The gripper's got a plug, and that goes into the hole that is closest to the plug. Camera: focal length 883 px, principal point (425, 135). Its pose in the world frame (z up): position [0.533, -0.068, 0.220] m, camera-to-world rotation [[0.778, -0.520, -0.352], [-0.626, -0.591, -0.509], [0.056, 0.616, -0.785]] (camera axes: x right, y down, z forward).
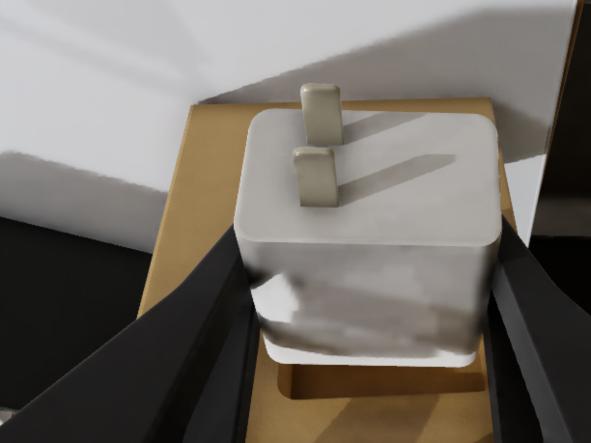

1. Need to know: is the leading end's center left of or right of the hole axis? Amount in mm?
Left, 2.3 mm

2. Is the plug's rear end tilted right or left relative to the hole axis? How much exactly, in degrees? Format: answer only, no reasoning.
0 degrees

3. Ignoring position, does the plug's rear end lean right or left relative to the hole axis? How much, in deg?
0 degrees

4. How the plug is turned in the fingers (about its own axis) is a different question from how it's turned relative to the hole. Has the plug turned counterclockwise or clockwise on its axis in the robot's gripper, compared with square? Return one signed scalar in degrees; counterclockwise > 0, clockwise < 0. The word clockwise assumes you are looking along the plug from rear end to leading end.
-2

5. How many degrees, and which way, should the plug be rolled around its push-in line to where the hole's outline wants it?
4° counterclockwise.

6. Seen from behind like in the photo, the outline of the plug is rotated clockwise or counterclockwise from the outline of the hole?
clockwise

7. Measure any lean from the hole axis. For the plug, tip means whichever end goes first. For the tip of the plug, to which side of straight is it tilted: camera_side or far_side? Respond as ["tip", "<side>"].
["tip", "far_side"]

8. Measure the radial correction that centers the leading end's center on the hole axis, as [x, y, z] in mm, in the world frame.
[1.8, -1.5, -2.0]

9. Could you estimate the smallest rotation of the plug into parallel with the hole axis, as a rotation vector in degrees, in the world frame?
[-11, 9, 0]

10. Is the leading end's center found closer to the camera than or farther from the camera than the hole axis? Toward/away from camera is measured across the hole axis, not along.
Closer

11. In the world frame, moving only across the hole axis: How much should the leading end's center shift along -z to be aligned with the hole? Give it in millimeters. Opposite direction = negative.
2.0

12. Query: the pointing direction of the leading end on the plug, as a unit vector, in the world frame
[-0.62, -0.74, -0.25]
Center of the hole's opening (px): (386, 336)
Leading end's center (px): (375, 305)
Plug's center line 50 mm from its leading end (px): (370, 170)
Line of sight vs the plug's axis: 26 degrees
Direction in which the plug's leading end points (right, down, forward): [-0.03, 0.61, 0.79]
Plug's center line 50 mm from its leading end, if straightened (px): (368, 118)
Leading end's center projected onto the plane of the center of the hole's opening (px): (376, 344)
